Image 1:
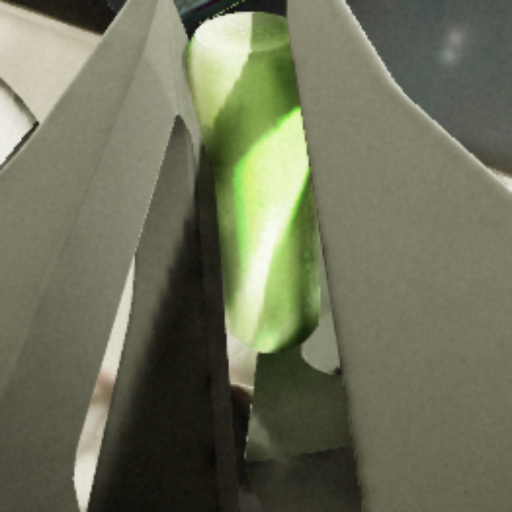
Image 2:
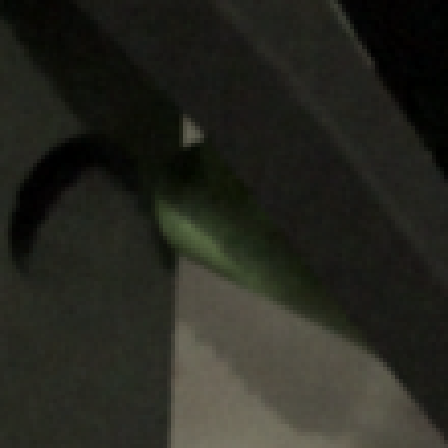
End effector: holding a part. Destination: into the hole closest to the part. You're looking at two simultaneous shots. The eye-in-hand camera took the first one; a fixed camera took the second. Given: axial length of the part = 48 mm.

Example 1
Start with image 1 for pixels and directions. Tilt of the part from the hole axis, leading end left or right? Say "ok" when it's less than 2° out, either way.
Left
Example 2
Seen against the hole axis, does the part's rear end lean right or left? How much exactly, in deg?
Right, 12°
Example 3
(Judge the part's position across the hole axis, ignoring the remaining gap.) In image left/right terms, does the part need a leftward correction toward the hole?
No
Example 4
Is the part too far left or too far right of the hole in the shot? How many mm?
Left, 11.3 mm
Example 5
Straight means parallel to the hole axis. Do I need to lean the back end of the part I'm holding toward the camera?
No.
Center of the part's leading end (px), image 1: (273, 330)
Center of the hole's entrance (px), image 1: (354, 338)
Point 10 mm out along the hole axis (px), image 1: (339, 289)
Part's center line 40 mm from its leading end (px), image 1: (253, 91)
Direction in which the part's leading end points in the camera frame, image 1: [0.01, 0.76, 0.65]
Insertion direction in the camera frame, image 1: [0.24, 0.77, 0.59]
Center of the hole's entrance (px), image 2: (80, 212)
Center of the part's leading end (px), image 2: (195, 187)
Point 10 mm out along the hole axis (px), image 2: (162, 245)
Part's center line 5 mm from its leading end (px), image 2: (227, 202)
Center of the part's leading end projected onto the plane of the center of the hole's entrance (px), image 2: (157, 173)
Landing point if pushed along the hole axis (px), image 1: (282, 355)
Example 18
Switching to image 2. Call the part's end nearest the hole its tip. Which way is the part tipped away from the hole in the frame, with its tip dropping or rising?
rising
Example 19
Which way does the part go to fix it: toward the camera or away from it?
Toward the camera, 9.4 mm.
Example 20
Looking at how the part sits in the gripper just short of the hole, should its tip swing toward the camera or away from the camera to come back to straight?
Its tip should swing 14° toward the camera.
